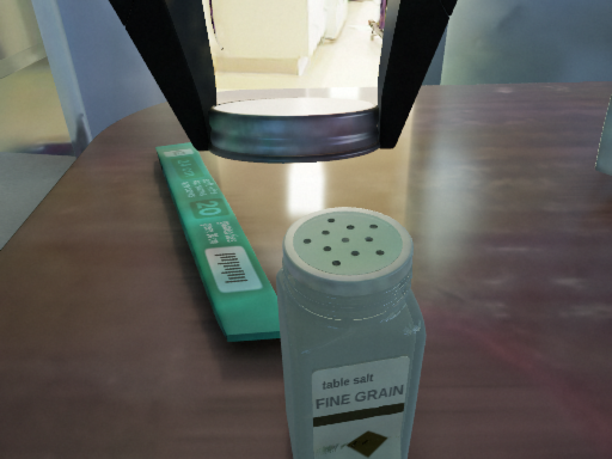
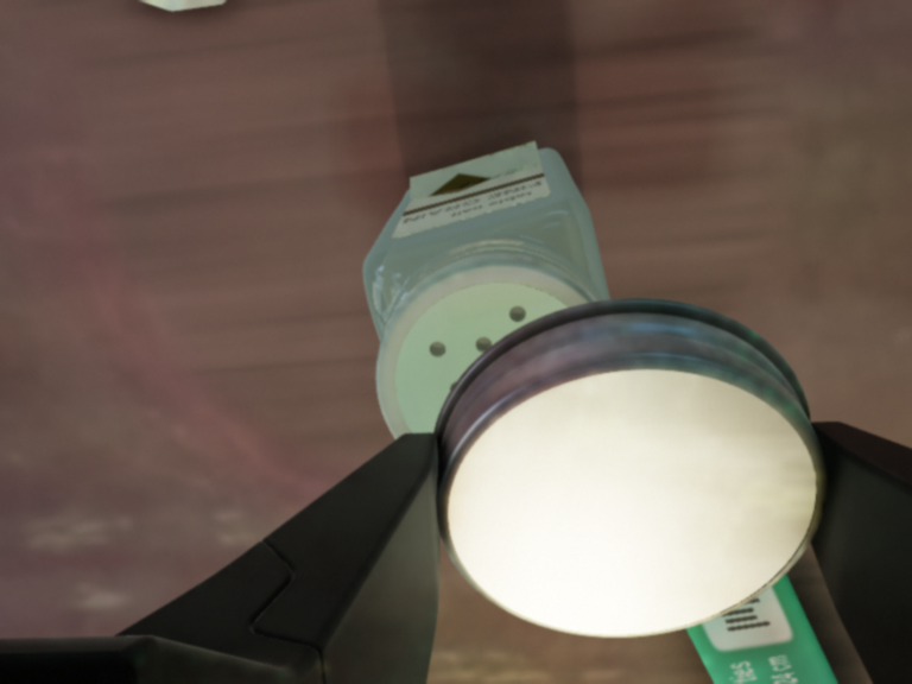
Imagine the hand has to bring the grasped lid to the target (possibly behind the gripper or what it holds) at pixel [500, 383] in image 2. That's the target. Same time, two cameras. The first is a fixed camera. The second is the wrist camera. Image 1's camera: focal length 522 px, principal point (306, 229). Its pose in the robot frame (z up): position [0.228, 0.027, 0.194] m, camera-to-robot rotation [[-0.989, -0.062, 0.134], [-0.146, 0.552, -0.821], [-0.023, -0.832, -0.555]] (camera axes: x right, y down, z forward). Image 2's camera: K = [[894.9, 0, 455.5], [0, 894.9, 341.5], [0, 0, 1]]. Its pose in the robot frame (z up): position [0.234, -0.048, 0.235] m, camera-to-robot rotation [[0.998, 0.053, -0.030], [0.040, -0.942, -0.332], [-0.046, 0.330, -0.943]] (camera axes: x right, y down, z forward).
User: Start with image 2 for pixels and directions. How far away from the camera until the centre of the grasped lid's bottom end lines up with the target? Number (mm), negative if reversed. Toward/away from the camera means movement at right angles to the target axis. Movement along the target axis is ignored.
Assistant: +1.7
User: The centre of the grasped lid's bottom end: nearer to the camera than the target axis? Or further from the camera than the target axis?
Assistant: Nearer
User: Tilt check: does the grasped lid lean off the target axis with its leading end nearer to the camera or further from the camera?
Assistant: Nearer
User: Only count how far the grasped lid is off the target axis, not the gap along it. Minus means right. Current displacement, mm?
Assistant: -14.4 mm
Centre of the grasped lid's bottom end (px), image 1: (294, 146)
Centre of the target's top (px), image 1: (346, 240)
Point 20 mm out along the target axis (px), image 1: (348, 181)
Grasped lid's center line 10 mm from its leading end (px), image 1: (294, 107)
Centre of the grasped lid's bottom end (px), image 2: (617, 454)
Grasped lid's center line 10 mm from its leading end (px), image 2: (627, 513)
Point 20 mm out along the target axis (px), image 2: (500, 439)
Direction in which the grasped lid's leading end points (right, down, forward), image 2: [0.03, -0.56, 0.83]
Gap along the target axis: 31.9 mm
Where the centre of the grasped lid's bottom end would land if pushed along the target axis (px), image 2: (591, 361)
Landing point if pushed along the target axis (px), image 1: (298, 245)
